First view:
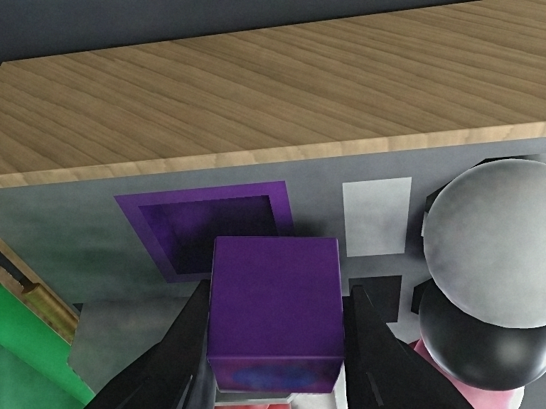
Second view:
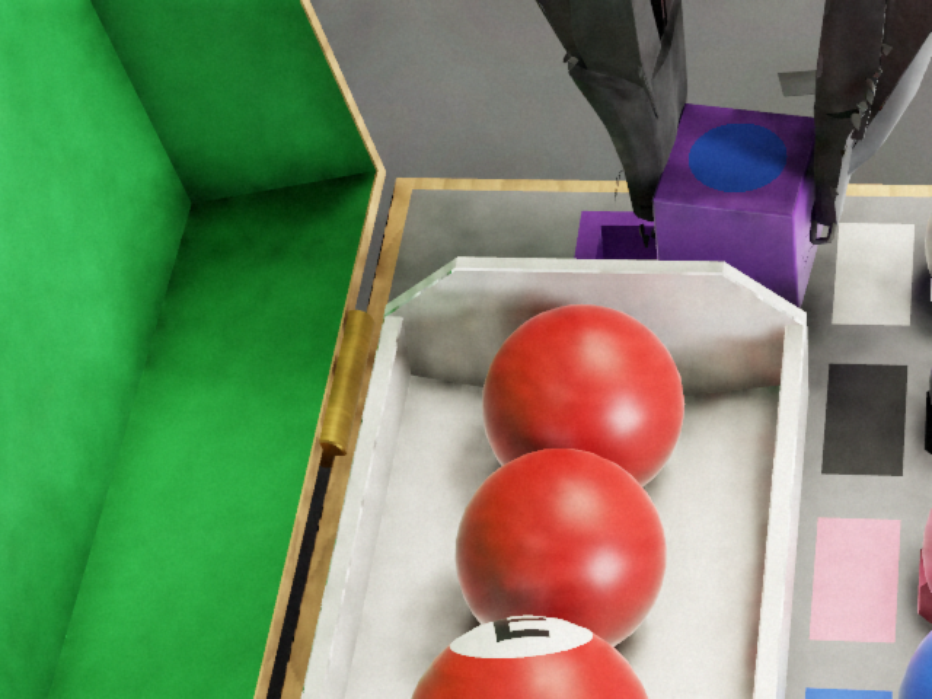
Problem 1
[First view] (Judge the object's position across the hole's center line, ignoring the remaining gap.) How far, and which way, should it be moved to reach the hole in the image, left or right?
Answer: 12 mm left
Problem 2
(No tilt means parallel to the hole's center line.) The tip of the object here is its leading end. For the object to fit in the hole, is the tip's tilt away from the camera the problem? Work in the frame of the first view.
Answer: No
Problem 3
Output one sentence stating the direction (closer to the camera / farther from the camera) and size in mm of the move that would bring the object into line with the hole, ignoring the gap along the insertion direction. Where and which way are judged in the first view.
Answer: Move it 1 mm farther from the camera.
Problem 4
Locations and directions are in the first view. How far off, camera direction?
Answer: 1 mm too close to the camera.
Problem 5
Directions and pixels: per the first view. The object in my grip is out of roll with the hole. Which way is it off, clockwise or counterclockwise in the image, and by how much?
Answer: Clockwise, by 7°.
